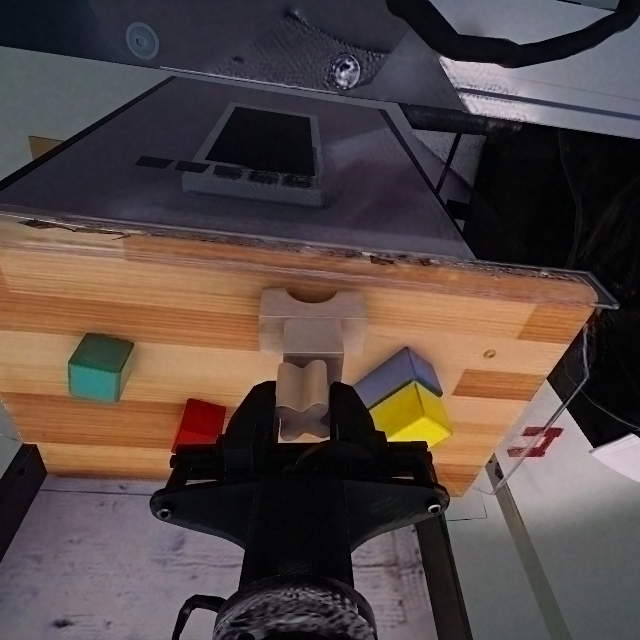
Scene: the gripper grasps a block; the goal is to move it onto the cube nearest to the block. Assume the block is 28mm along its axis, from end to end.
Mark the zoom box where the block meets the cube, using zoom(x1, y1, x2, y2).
zoom(250, 330, 380, 460)
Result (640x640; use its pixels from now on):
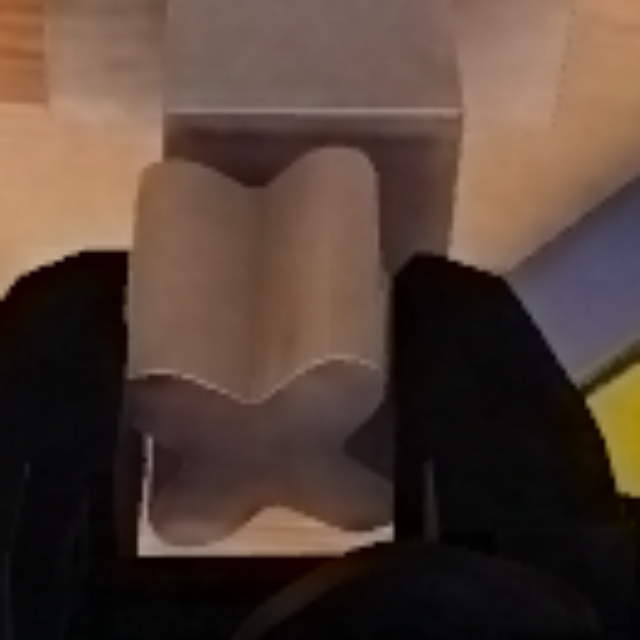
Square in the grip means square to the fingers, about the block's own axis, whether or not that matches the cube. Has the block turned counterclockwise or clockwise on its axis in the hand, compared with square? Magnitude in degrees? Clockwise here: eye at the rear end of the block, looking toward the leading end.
counterclockwise, 7°
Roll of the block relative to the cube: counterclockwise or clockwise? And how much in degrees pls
counterclockwise, 9°
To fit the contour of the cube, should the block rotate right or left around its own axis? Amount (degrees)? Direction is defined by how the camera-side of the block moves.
right, 9°
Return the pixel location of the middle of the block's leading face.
[267, 238]
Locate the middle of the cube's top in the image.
[309, 216]
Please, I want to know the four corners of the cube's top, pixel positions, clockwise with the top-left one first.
[160, 109], [469, 113], [445, 313], [162, 312]
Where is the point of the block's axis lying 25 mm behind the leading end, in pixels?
[264, 431]
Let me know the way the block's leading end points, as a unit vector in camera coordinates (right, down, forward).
[-0.02, -0.59, 0.81]
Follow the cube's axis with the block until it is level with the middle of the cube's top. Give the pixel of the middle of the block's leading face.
[267, 215]
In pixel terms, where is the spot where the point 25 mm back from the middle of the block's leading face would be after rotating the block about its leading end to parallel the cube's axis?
[269, 438]
